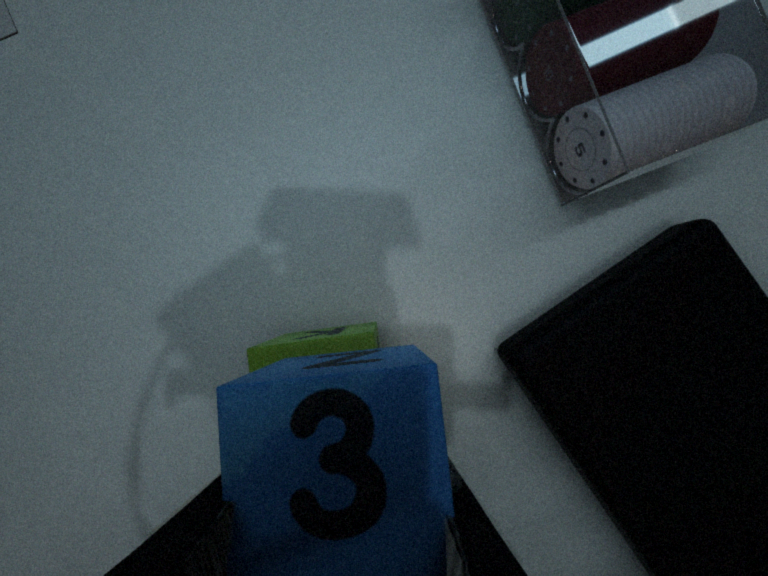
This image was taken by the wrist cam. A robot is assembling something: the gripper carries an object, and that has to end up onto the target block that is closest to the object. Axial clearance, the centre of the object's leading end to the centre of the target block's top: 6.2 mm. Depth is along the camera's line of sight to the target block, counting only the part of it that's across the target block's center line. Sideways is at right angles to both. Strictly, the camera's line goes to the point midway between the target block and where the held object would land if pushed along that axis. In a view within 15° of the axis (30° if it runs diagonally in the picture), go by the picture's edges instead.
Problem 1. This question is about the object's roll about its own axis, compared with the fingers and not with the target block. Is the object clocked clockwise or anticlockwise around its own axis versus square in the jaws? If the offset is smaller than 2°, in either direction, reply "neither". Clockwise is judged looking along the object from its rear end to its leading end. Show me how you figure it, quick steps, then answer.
Across its leading end, its midline runs from (289, 426) to (421, 411)
Square in the fingers, that would run from (289, 415) to (422, 421)
So it's rolled about 9° anticlockwise
Final answer: Anticlockwise
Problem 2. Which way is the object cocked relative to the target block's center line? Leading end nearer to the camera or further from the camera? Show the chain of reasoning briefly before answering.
If it were straight, the object would be seen about 21° from end-on
It's seen about 17° from end-on
Its rear end leans 21 - 17 = 4° nearer to the camera, so its leading end points further from the camera
Final answer: Further
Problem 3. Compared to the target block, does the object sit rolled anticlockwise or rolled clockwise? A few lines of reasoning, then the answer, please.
Across its leading end, its midline runs from (289, 426) to (421, 411)
Matched to the target block, that would run from (289, 428) to (421, 409)
So it's rolled about 2° clockwise
Final answer: Clockwise
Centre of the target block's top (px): (317, 403)
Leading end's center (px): (355, 418)
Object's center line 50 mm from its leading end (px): (337, 491)
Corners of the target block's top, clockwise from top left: (245, 348), (374, 330), (391, 458), (260, 476)
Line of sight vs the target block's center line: 21°
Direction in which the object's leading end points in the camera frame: [-0.01, 0.09, 1.00]
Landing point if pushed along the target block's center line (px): (357, 412)
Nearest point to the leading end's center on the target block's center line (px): (314, 408)
